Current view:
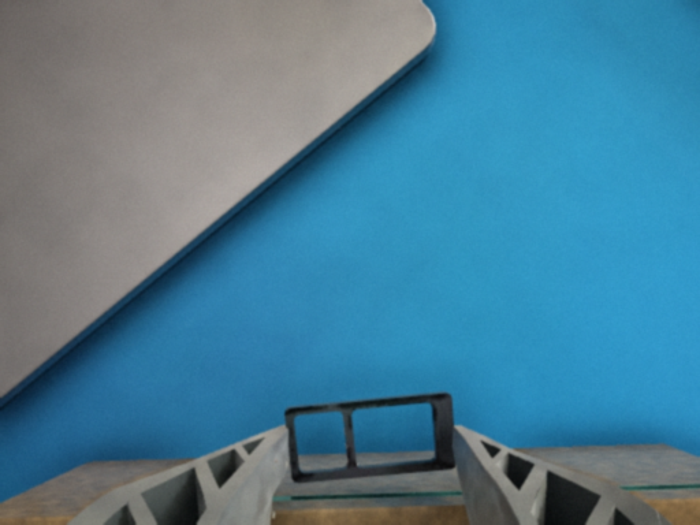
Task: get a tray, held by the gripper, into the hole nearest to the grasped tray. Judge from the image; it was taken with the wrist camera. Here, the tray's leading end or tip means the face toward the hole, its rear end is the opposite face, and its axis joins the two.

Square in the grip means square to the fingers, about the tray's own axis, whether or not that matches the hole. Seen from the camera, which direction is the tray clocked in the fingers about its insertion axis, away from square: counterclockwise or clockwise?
counterclockwise
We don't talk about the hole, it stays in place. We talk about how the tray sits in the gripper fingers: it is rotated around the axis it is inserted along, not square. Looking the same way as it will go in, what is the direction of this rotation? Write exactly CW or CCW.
CCW
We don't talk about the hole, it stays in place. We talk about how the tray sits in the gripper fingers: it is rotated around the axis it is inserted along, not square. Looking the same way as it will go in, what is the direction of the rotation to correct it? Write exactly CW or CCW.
CW
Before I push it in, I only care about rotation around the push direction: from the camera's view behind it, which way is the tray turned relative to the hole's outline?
Counterclockwise
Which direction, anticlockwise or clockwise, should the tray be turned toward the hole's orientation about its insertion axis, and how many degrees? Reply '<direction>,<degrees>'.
clockwise,8
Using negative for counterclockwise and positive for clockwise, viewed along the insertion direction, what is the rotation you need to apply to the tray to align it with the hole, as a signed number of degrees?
+8°
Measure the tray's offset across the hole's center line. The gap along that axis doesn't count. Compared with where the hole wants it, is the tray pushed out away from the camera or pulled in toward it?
Pulled in
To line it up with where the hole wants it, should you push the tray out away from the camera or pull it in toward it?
Push out
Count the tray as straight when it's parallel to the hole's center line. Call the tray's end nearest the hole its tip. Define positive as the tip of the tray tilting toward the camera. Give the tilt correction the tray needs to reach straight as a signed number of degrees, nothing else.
10
